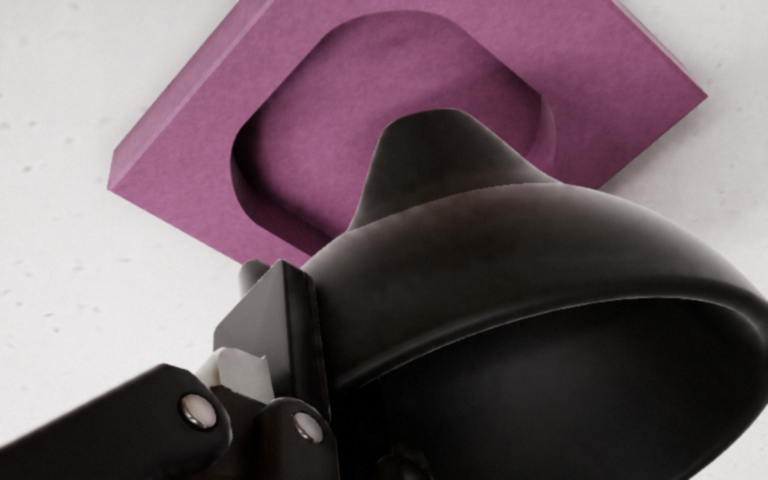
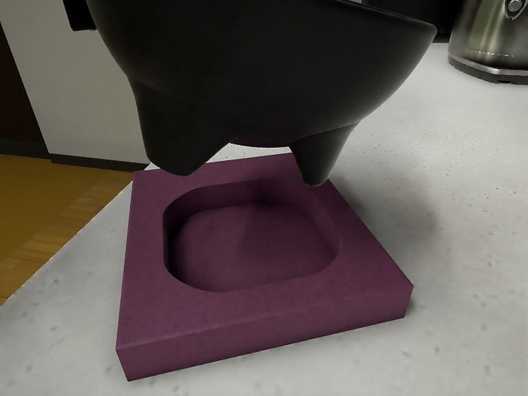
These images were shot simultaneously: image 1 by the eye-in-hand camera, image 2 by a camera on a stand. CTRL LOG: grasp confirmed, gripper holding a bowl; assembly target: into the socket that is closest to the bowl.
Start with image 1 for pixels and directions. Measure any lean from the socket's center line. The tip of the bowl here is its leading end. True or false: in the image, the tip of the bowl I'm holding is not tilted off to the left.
False

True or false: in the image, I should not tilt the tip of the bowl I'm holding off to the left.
True

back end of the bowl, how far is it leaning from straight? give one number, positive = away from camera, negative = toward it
+12°

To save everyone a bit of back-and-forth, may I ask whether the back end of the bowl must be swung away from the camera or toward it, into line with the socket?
Toward

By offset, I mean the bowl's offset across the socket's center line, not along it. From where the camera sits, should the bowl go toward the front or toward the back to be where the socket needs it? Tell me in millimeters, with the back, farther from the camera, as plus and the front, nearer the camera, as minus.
+5.6 mm

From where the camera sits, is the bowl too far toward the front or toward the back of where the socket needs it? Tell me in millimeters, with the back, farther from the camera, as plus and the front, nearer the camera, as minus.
-5.6 mm
